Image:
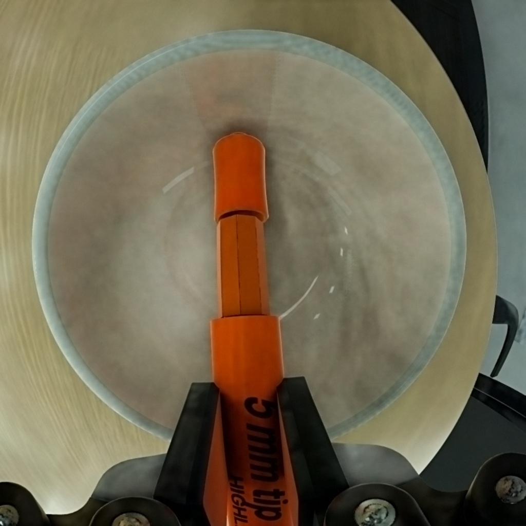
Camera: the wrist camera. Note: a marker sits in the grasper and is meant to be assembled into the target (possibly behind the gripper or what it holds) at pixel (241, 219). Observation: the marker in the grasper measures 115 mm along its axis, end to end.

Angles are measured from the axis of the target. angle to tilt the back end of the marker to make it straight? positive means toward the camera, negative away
-6°
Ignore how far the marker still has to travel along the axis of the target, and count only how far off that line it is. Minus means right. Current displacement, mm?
0.6 mm
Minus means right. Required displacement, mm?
-0.6 mm
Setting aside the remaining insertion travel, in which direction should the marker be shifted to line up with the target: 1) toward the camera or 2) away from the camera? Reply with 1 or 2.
2
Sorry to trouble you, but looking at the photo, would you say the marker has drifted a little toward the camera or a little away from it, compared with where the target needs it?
toward
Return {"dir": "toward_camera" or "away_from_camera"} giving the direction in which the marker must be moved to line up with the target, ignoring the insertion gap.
{"dir": "away_from_camera"}
